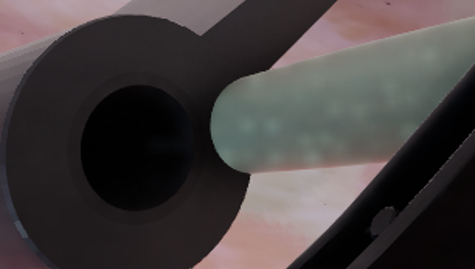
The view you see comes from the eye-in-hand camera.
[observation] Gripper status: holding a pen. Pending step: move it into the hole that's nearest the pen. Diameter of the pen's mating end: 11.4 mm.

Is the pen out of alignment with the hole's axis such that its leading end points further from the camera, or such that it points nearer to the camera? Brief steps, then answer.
Leading end at [243, 126]
20 mm back along its center line: [371, 102]
If it were straight, that would be at [363, 101]
The difference has a component of 7.7 px further from the camera
At about 8.4 px/mm, that's 7.7 / 8.4 = 0.9 mm
Its back end leans asin(0.9 / 20) = 3° that way, so its leading end points nearer to the camera
Answer: Nearer
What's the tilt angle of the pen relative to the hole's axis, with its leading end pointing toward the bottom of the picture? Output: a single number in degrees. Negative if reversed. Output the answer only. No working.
-1
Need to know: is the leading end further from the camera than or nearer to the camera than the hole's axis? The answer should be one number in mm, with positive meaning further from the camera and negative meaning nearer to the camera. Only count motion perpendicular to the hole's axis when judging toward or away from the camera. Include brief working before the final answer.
Leading end at [243, 126], hole at [139, 146]
Gap along the axis ≈ 4.0 mm
Pushed straight in, it lands at [222, 130]
Its miss has a component of 84.0 px further from the camera
Scale that way ≈ 8.8 px/mm
Offset = 84.0 / 8.8 = 9.5 mm
Answer: 9.5
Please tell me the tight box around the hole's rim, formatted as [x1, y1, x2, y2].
[80, 85, 194, 210]
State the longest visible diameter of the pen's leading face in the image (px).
95 px
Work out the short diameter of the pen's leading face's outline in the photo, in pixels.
77 px
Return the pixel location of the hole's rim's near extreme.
[81, 159]
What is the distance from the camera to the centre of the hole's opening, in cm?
12.6 cm
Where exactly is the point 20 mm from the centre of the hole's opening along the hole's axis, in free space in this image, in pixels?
[253, 123]
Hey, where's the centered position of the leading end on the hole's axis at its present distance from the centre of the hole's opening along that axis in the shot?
[160, 142]
